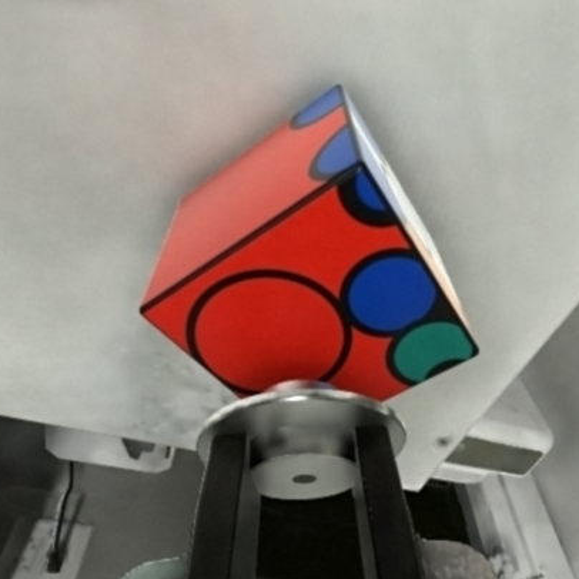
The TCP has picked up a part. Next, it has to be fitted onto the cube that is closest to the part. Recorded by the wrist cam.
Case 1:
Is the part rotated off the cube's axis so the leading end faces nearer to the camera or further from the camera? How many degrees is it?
Nearer, 14°
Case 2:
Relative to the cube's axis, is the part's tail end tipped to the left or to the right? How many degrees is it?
0°
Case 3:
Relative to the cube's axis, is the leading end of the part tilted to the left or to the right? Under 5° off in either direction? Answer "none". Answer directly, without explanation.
none
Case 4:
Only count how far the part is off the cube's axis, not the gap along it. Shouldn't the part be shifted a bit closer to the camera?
Yes
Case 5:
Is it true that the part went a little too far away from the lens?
Yes
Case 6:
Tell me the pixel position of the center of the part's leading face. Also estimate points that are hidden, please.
x=301, y=402
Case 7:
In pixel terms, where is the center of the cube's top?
x=320, y=336
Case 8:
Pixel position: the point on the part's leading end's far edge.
x=303, y=423
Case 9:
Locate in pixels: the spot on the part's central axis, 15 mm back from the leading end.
x=303, y=464
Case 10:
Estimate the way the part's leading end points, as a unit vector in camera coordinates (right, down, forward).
[-0.08, -0.83, 0.56]
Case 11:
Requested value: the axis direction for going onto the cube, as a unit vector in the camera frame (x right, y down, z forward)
[-0.08, -0.67, 0.74]
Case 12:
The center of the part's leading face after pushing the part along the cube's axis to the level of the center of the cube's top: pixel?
x=301, y=372
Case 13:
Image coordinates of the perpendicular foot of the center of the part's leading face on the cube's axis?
x=323, y=365
